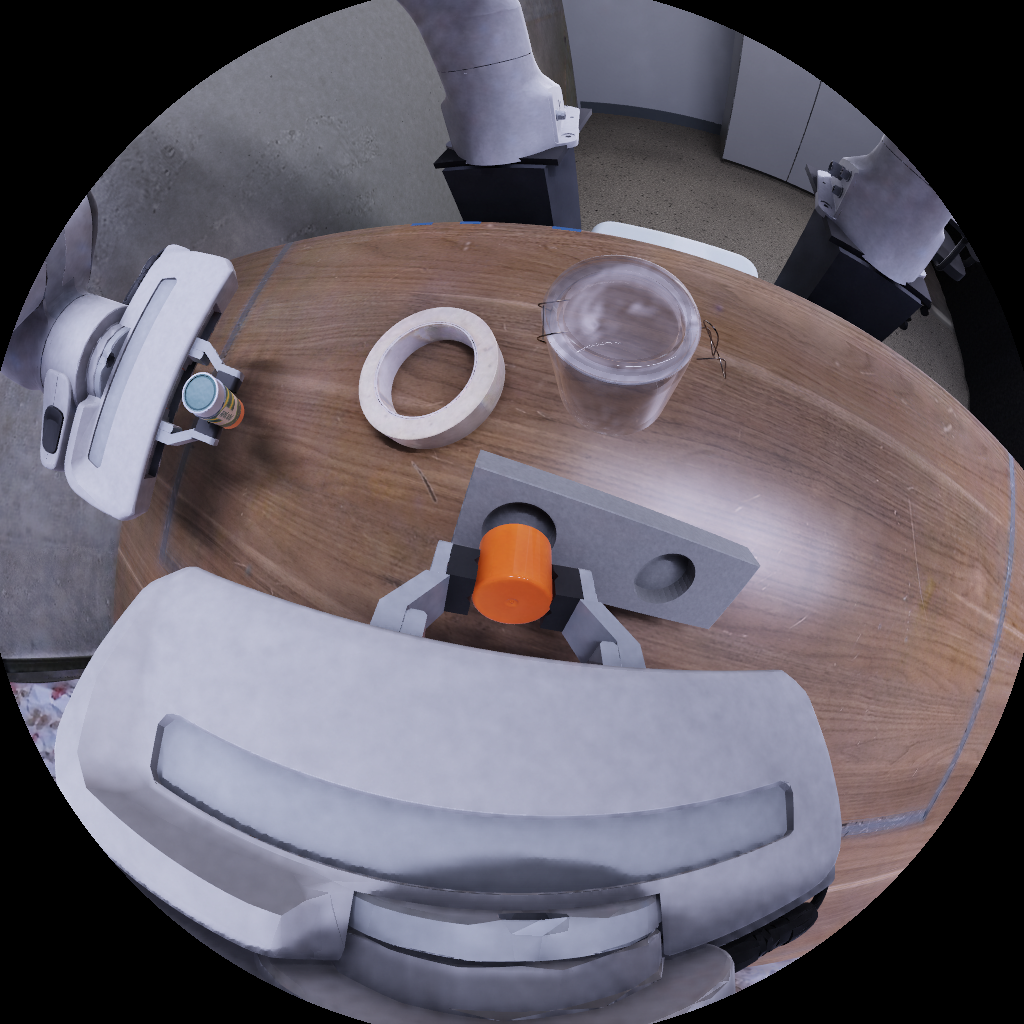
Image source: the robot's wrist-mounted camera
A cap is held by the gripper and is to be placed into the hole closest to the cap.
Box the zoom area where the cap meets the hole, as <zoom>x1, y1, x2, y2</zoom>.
<zoom>450, 430, 630, 610</zoom>
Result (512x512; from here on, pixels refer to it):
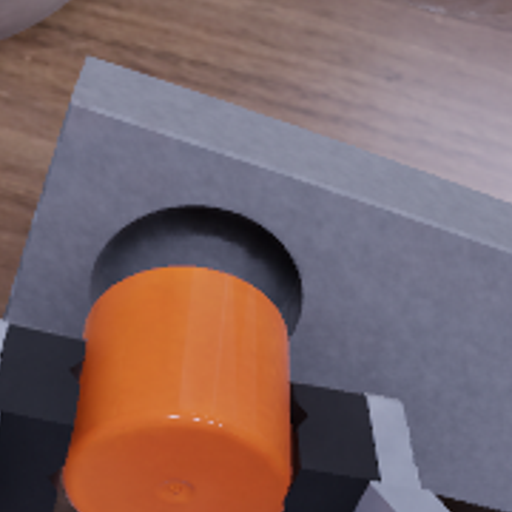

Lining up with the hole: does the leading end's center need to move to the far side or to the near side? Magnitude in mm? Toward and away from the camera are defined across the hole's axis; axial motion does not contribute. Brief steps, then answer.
Leading end at [185, 342], hole at [195, 299]
Gap along the axis ≈ 15.0 mm
Pushed straight in, it lands at [191, 280]
Its miss has a component of 18.8 px to the near side
Scale that way ≈ 5.82 px/mm
Offset = 18.8 / 5.82 = 3.2 mm
Answer: far side, 3.2 mm

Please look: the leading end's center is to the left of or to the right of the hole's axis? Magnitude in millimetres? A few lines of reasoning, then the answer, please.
Leading end at [185, 342], hole at [195, 299]
Gap along the axis ≈ 15.0 mm
Pushed straight in, it lands at [191, 280]
Its miss has a component of 6.0 px left
Scale that way ≈ 7.0 px/mm
Offset = 6.0 / 7.0 = 0.9 mm
Answer: left, 0.9 mm

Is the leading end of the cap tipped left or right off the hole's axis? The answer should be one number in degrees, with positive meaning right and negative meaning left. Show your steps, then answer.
Leading end at [185, 342]
20 mm back along its center line: [178, 463]
If it were straight, that would be at [176, 445]
The difference has a component of 2.5 px right
At about 8.65 px/mm, that's 2.5 / 8.65 = 0.3 mm
Its back end leans asin(0.3 / 20) = 1° that way, so its leading end points left
Answer: -1

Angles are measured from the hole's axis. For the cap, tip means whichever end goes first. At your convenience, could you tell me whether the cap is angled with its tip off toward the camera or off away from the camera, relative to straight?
Toward

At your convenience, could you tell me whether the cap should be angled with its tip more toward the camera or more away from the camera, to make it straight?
Away
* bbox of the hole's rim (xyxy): [89, 205, 302, 382]
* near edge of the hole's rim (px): [203, 205]
